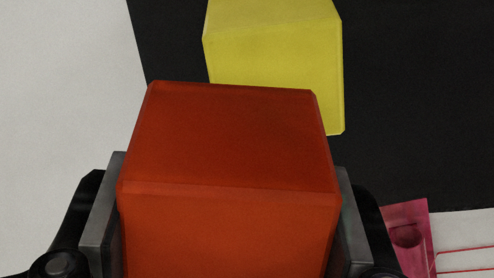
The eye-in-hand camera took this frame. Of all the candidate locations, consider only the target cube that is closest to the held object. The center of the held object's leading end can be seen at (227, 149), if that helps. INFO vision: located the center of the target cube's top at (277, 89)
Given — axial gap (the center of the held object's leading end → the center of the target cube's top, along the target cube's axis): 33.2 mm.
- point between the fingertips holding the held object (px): (226, 175)
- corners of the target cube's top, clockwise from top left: (203, 38), (341, 20), (344, 135), (223, 148)
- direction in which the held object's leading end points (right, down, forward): [0.04, -0.54, 0.84]
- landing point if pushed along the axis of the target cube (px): (229, 98)
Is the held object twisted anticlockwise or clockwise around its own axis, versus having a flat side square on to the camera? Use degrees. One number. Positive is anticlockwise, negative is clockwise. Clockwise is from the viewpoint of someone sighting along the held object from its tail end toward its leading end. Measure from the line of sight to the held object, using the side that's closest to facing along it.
-1.6
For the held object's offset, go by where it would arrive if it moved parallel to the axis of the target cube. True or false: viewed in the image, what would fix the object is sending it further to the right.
True
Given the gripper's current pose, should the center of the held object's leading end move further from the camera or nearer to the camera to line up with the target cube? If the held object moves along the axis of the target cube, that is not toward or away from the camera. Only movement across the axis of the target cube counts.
nearer
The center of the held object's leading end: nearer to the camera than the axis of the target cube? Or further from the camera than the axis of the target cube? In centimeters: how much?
further, 0.3 cm
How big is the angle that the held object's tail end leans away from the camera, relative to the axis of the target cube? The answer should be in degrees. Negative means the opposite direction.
+0.3
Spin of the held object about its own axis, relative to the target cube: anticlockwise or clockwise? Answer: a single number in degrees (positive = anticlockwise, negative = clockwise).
-11.7
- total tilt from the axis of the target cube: 0.3 deg
